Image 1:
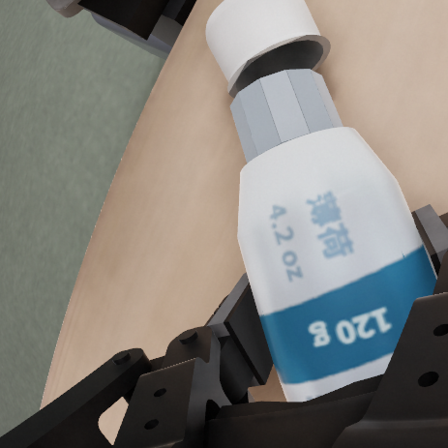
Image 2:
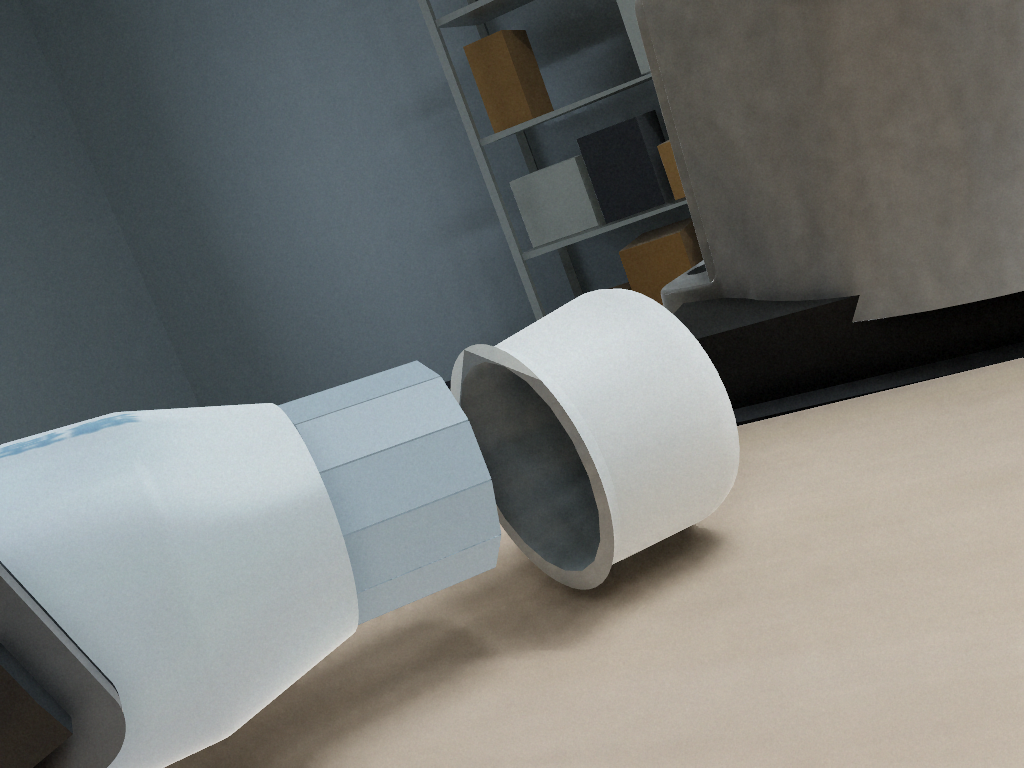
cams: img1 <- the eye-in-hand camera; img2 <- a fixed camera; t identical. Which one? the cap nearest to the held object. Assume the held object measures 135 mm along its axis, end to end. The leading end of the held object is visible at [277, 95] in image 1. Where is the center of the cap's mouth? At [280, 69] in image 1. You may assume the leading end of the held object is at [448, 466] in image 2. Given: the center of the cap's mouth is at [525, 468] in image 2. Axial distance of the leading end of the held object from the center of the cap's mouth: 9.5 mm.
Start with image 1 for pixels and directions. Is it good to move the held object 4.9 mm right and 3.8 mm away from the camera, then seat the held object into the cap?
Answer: Not yet. Swing the held object's tail end 6° right and 5° away from the camera, pivoting on its leading end. Then make that move, and push it straight in.

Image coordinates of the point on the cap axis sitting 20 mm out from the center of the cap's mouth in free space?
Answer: [305, 118]

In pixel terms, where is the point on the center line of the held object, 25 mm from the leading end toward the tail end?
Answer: [301, 164]

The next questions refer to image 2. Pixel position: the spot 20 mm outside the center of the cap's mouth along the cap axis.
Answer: [411, 530]

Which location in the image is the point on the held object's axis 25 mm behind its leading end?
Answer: [285, 525]

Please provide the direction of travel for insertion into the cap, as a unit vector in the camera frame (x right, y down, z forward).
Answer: [0.80, -0.40, 0.44]

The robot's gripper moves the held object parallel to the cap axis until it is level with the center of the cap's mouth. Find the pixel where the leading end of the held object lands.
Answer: [501, 439]

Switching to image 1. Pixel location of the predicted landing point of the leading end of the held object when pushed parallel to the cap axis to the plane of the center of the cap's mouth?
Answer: [265, 72]

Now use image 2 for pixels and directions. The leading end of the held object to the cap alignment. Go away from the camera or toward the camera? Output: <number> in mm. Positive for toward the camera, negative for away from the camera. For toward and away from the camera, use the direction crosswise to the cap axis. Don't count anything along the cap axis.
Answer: +2.9

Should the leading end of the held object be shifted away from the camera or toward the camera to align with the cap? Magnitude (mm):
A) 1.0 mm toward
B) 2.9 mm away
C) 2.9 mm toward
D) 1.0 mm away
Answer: C
